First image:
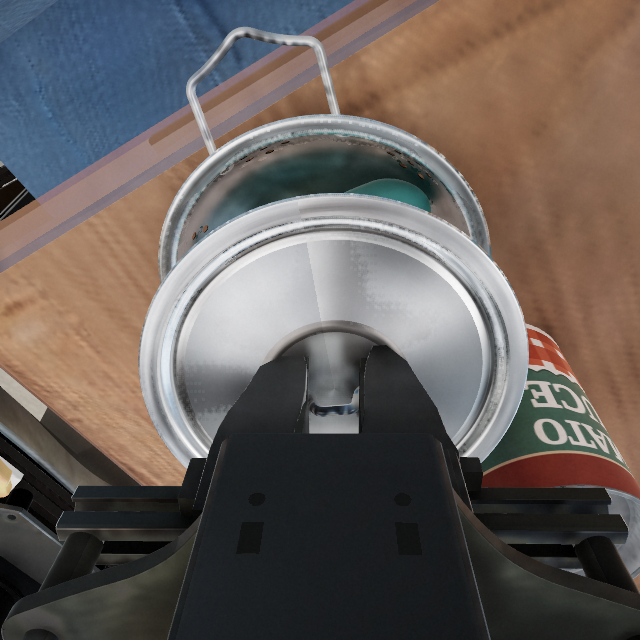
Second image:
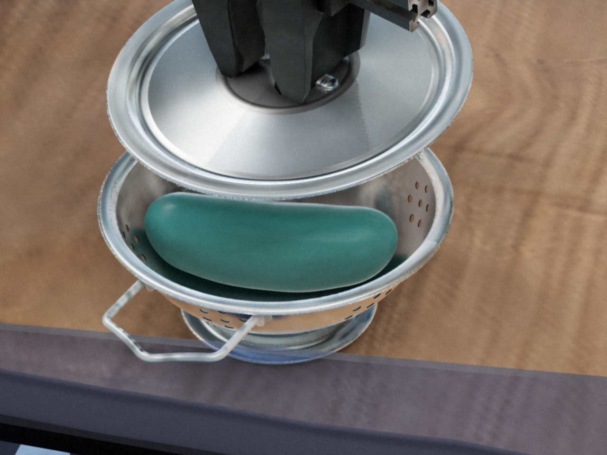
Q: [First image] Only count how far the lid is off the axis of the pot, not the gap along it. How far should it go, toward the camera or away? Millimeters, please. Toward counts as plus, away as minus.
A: +7.9 mm

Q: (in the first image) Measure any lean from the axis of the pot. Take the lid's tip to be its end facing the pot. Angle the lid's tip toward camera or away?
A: toward

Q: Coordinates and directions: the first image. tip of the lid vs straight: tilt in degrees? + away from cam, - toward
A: +7.9°

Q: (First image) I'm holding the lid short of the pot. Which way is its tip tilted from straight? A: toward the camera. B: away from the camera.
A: B

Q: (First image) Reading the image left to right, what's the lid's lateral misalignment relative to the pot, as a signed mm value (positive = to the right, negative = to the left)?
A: +0.9 mm

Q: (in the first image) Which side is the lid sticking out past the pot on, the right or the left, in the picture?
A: right
